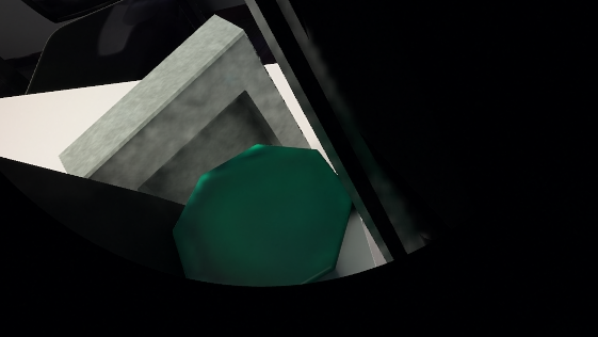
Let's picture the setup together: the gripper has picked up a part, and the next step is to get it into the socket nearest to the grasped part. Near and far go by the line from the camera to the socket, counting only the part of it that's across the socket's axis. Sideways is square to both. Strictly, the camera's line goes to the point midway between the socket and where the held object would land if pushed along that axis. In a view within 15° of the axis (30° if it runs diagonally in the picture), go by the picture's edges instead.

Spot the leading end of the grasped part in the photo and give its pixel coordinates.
(256, 200)

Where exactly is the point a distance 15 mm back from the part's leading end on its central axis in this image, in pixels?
(278, 243)

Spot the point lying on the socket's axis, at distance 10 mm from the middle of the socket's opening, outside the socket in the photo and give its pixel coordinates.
(246, 194)

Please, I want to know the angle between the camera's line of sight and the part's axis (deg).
53

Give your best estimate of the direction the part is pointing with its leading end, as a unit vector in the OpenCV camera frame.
[-0.37, -0.62, 0.69]

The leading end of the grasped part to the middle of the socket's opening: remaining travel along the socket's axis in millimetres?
14.5 mm

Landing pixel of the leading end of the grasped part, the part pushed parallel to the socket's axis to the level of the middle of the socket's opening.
(229, 173)

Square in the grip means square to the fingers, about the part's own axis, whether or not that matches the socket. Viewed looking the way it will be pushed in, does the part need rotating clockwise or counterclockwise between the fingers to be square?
counterclockwise

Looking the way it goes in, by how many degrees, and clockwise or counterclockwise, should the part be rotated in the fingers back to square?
It should be rotated 6° counterclockwise back to square.

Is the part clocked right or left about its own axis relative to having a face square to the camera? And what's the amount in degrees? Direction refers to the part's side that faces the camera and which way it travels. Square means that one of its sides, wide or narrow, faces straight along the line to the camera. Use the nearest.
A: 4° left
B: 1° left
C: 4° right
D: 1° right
A

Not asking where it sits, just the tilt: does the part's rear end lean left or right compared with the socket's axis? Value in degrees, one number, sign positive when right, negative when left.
-14

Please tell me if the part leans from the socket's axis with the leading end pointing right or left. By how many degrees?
14° right

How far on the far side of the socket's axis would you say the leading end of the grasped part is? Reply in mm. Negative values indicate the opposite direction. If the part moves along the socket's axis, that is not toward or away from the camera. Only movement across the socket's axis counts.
-0.4

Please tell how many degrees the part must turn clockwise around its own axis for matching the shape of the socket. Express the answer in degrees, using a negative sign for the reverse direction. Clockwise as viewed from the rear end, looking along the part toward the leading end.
-5

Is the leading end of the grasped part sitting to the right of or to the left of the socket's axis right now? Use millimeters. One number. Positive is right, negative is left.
+0.9
